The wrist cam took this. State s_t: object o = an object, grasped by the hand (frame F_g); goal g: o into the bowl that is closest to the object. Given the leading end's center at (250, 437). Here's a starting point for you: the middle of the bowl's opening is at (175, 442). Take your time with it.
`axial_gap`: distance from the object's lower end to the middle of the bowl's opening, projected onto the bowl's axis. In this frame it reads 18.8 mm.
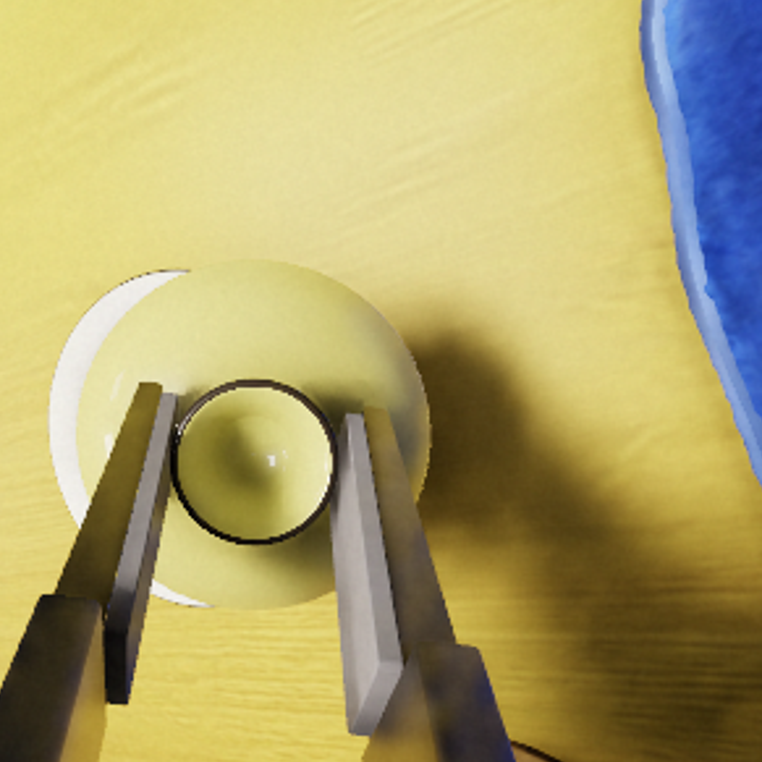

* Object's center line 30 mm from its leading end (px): (253, 461)
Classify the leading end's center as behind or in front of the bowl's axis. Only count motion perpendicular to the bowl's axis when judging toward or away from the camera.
In front
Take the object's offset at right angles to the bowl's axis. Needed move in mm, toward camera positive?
-32 mm
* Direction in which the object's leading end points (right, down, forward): [0.05, -0.07, 1.00]
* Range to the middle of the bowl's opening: 17.3 cm
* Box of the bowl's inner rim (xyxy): [54, 279, 329, 599]
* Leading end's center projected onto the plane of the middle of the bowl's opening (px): (285, 424)
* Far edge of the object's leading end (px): (91, 501)
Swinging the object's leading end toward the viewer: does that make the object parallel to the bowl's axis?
Yes
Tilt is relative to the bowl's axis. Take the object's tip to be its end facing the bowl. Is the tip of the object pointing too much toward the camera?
No
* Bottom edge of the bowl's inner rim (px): (227, 599)
